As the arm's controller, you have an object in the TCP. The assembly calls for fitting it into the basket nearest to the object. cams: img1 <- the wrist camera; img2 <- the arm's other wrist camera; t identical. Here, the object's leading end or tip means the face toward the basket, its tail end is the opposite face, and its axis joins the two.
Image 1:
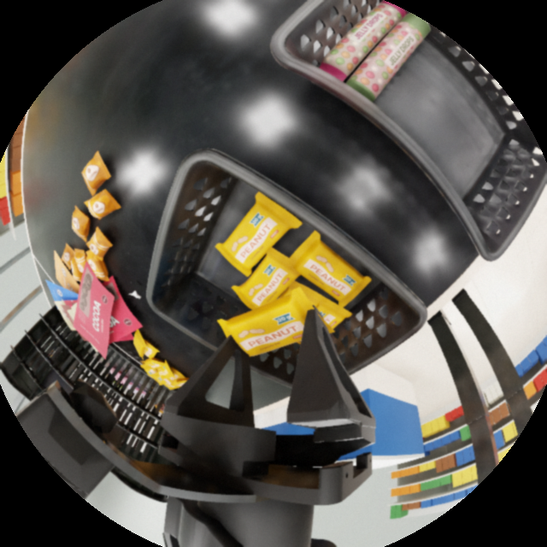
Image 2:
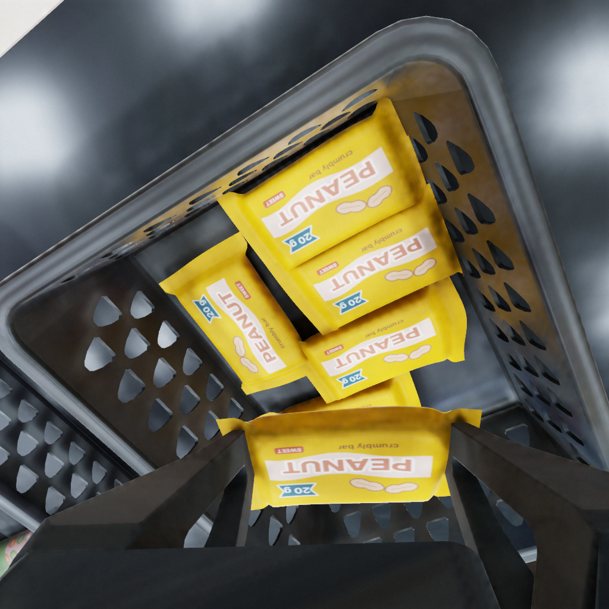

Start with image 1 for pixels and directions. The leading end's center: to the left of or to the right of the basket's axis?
Right

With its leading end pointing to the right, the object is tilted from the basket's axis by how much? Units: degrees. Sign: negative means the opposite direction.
-1

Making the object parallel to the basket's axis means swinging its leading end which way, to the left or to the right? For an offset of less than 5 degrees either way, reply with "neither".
neither

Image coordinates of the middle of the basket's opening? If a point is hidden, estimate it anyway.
(270, 318)

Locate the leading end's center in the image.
(271, 322)

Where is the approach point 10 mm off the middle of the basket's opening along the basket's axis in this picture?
(267, 328)

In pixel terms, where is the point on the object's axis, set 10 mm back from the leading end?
(269, 332)

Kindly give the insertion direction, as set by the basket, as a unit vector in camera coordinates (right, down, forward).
[0.18, -0.51, 0.84]

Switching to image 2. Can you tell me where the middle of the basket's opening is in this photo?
(351, 437)

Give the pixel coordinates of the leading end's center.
(346, 442)

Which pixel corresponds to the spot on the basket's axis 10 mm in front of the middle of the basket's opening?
(353, 461)

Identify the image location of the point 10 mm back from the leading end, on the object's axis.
(347, 467)

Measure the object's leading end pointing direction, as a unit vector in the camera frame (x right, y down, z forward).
[0.06, -0.50, 0.87]

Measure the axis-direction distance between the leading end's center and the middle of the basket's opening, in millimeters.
3 mm

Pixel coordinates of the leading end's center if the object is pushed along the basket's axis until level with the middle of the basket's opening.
(346, 435)

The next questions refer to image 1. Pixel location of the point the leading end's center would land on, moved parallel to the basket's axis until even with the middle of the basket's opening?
(272, 319)
